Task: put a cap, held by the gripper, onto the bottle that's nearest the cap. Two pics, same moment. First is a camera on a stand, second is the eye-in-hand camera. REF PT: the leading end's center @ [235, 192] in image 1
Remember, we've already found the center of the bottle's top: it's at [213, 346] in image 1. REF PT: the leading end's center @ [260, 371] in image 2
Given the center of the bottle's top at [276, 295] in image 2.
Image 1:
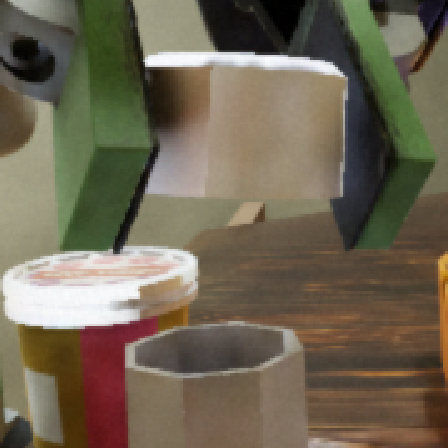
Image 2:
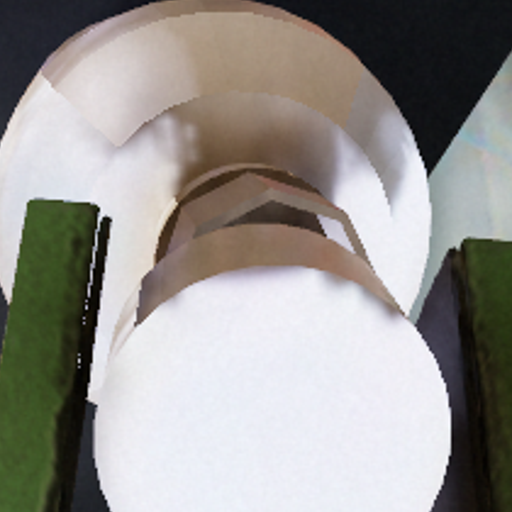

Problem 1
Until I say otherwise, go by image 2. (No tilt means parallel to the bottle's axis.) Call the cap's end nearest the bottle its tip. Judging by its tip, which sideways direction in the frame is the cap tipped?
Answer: Right
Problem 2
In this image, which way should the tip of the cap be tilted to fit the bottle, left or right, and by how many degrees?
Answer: Left, 6.7 degrees
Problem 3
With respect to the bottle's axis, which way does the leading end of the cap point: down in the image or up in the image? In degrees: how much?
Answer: 2.1° up
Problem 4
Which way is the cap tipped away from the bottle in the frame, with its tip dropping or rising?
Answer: rising
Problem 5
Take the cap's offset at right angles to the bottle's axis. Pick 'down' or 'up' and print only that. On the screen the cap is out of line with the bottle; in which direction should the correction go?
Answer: up
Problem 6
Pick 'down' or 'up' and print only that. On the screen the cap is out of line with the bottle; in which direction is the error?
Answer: down
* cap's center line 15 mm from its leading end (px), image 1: [240, 96]
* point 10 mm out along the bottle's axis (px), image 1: [210, 280]
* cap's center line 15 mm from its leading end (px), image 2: [271, 424]
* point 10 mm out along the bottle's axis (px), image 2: [292, 314]
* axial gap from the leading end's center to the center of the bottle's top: 22.1 mm
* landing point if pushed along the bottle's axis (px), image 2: [228, 320]
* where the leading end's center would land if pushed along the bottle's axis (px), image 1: [242, 334]
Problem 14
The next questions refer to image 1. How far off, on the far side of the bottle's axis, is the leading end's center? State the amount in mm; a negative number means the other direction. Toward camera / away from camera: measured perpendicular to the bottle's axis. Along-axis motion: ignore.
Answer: 5.3
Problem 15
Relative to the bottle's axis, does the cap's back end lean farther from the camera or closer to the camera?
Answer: farther
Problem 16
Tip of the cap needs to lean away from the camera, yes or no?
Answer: Yes
